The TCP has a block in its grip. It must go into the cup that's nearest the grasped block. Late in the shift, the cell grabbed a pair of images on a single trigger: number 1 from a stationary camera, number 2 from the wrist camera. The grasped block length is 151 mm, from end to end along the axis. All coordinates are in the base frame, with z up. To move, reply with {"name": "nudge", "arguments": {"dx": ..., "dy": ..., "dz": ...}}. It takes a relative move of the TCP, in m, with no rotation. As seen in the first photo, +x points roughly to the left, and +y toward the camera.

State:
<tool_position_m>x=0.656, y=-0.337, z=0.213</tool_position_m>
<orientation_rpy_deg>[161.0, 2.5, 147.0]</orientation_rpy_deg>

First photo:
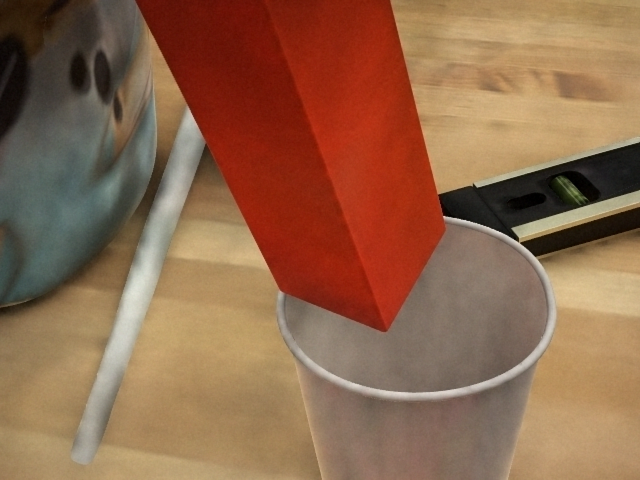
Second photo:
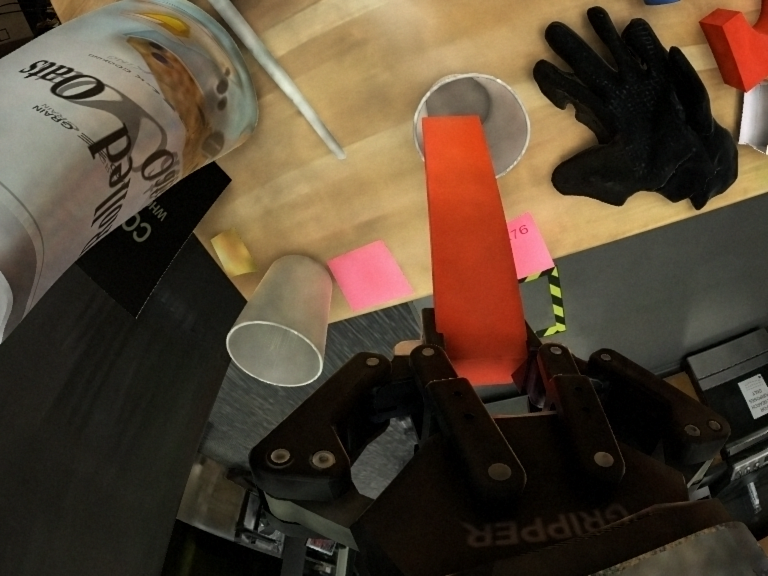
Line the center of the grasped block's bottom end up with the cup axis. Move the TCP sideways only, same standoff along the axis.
{"name": "nudge", "arguments": {"dx": -0.015, "dy": 0.006, "dz": 0.000}}
